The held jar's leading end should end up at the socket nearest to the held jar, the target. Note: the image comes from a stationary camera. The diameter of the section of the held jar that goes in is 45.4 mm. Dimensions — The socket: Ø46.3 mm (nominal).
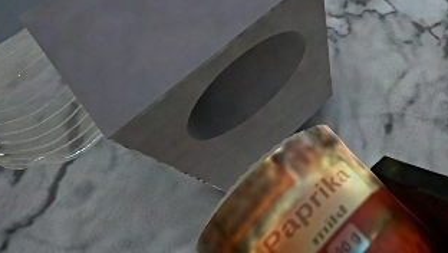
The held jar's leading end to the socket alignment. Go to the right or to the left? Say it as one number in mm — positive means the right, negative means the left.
15.4
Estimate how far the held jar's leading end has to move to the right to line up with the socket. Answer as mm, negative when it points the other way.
15.4
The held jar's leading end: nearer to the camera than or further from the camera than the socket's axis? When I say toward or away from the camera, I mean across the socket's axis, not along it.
nearer
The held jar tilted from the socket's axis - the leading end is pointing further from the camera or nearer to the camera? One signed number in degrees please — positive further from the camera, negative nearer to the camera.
3
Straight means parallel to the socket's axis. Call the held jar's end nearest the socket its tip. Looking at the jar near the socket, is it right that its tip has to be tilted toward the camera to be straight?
Yes
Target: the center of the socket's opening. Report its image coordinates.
[252, 85]
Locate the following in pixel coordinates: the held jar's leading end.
[263, 179]
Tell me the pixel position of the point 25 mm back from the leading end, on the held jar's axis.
[324, 250]
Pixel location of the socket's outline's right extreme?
[306, 38]
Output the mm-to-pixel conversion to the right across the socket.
3.2
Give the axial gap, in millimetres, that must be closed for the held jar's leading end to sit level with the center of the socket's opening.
25.8 mm
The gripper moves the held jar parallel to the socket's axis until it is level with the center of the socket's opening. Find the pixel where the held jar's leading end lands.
[208, 115]
